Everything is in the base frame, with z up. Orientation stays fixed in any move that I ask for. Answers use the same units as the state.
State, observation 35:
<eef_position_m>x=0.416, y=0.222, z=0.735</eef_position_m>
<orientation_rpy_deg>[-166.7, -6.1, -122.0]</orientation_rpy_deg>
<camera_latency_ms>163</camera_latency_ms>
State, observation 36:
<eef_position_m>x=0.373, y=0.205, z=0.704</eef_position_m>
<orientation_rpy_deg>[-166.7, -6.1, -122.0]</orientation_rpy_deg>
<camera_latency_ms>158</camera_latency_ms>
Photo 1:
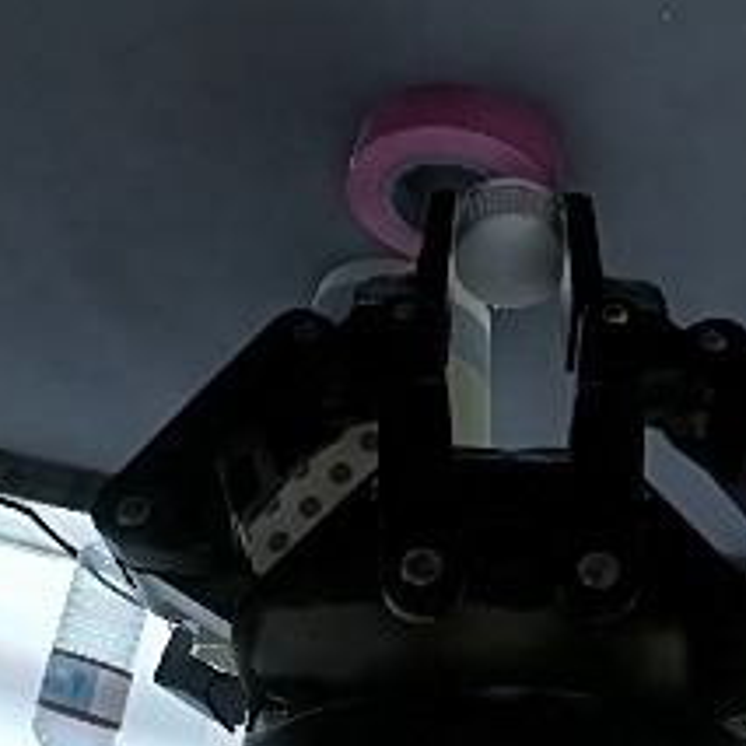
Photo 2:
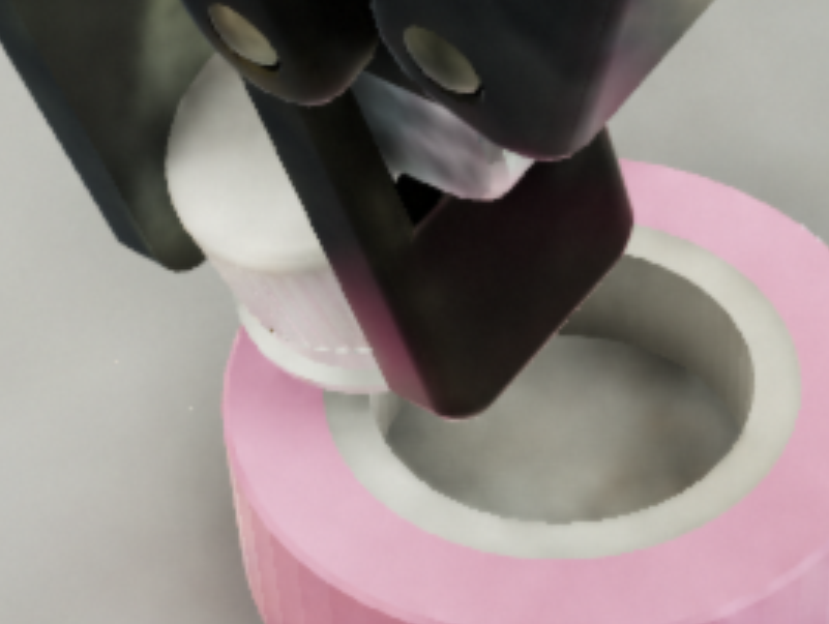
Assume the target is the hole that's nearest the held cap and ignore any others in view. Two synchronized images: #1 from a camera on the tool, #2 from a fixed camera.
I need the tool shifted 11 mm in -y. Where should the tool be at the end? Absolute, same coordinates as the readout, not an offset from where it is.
x=0.373, y=0.194, z=0.704
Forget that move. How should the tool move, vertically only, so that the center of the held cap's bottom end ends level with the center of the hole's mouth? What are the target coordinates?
x=0.373, y=0.205, z=0.699
